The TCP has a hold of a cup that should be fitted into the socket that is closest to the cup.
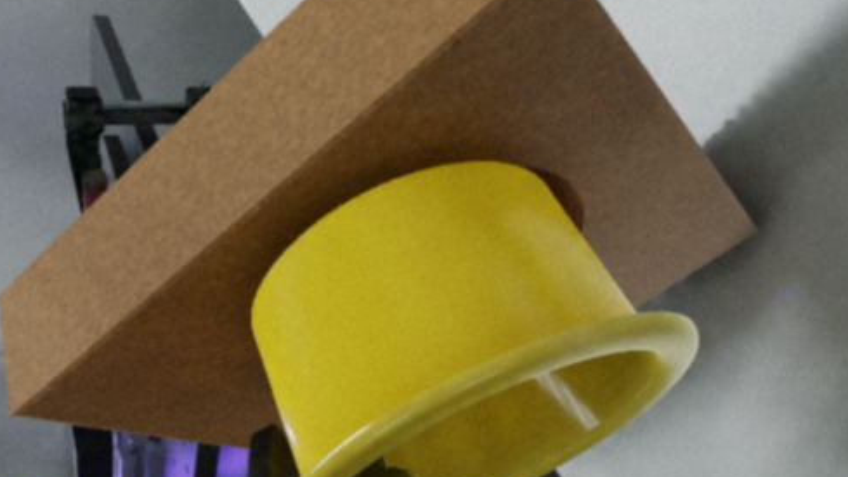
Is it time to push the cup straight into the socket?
Not yet. Tilt the cup's back end 4° nearer to the camera, pivoting on its leading end. Shift the cup 6.0 mm to the right and 19.8 mm further from the camera. Then push it straight in.

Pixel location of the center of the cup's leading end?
[401, 264]

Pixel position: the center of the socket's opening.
[437, 279]

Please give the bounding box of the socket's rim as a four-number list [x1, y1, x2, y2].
[283, 165, 583, 367]

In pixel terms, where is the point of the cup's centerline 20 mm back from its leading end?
[439, 341]

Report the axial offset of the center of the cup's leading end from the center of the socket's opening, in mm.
4.0 mm

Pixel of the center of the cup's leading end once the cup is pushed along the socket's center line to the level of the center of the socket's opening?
[395, 250]

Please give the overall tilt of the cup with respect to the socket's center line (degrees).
4°
